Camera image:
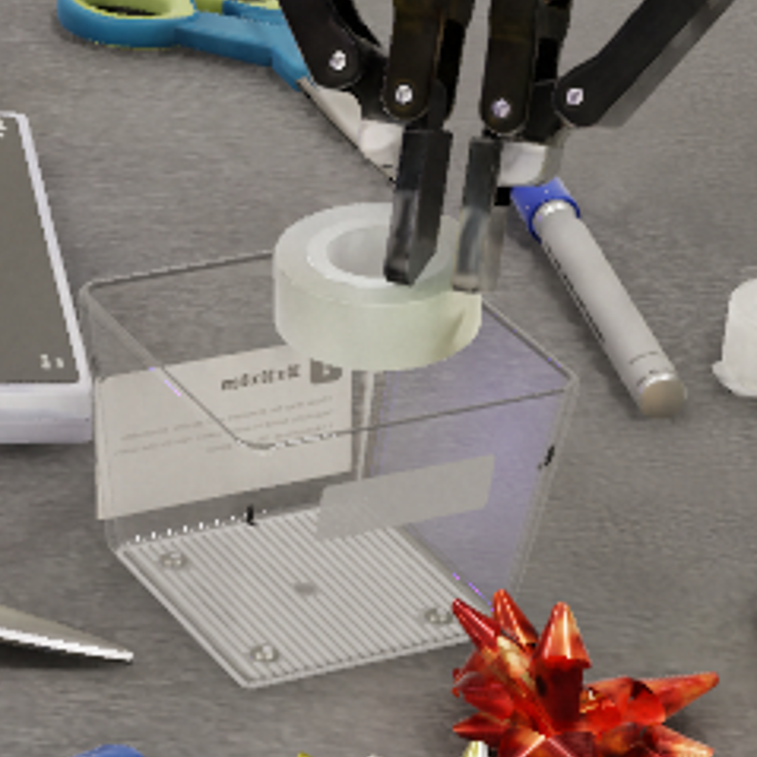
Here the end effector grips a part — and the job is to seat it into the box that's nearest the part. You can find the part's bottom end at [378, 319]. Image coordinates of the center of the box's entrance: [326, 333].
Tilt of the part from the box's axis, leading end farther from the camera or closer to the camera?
farther
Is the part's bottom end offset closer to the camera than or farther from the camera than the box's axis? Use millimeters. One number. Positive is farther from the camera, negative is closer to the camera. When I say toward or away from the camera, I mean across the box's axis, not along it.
-2.7
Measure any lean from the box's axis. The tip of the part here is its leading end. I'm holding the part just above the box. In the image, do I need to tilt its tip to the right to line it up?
No
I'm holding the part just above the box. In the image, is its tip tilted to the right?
Yes
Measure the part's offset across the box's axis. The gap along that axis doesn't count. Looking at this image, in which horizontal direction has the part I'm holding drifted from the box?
To the right.
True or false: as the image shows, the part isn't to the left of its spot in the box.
True
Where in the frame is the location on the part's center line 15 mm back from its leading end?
[378, 267]
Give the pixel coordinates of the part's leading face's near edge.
[374, 372]
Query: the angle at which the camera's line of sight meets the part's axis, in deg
60°
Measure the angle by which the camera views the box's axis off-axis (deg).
64°
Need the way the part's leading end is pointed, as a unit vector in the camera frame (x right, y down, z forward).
[0.01, 0.85, 0.52]
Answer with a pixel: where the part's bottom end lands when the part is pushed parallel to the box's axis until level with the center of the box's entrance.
[375, 342]
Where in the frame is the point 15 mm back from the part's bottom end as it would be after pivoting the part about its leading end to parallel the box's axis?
[382, 266]
